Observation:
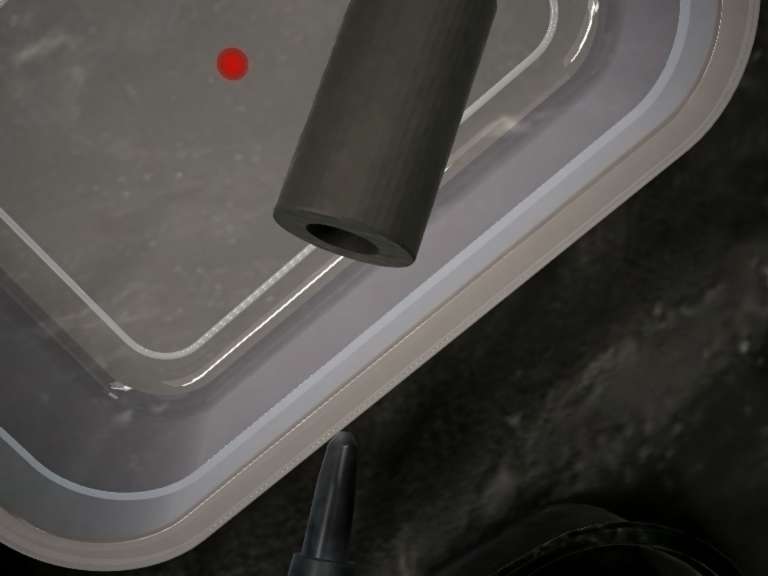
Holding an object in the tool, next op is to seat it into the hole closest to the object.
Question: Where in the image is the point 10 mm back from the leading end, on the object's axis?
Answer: (336, 486)

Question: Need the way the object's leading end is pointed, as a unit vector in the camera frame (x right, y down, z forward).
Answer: [0.16, -0.97, 0.20]

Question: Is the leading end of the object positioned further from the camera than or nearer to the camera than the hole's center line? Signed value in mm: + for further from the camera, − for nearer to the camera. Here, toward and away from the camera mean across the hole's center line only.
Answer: 6.6

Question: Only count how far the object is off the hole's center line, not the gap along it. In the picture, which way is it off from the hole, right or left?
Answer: right

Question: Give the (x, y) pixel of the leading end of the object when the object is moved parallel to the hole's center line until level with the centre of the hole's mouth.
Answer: (399, 267)

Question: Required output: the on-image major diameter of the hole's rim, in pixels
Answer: 79

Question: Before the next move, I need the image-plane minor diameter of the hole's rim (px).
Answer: 18

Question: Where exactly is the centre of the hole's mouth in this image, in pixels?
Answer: (342, 239)

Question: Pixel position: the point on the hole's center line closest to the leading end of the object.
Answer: (284, 409)

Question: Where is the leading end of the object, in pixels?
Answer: (345, 431)

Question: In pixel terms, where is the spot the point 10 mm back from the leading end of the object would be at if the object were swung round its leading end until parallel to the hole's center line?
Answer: (328, 484)

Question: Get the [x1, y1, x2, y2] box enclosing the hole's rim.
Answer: [305, 223, 379, 254]
